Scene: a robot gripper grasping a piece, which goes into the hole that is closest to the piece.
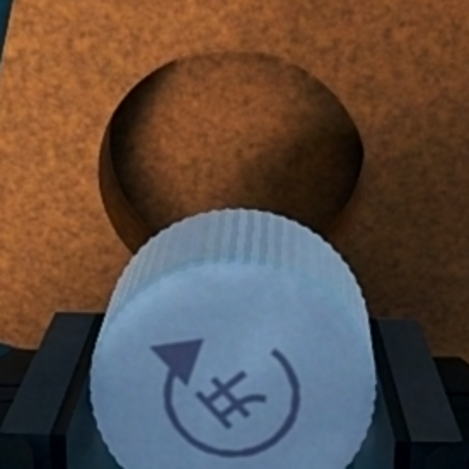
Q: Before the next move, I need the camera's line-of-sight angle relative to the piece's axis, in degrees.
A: 22 degrees
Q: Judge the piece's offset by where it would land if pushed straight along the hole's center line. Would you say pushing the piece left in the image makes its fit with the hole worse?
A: No
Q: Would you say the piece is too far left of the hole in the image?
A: No
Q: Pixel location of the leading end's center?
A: (237, 332)
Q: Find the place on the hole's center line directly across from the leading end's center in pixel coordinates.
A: (221, 261)
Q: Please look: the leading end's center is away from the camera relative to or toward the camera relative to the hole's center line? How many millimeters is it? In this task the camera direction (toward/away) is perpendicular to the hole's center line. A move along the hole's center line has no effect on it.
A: away, 9.5 mm
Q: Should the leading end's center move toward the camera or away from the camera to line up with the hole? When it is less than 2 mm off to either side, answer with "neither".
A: toward
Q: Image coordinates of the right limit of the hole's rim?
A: (365, 194)
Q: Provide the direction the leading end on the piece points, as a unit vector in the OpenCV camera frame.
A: [0.04, -0.35, 0.94]
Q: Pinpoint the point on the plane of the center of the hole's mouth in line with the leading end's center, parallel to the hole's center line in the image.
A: (246, 244)
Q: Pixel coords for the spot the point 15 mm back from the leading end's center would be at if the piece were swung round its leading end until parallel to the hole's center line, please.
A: (231, 400)
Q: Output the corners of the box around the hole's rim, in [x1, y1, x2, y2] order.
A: [98, 49, 366, 296]
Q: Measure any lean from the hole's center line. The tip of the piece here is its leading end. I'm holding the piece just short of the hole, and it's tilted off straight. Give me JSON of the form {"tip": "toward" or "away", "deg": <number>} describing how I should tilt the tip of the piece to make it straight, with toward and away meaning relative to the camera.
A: {"tip": "toward", "deg": 9}
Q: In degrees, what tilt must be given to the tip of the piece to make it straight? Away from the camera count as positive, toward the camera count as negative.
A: -9°
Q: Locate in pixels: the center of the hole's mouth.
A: (231, 179)
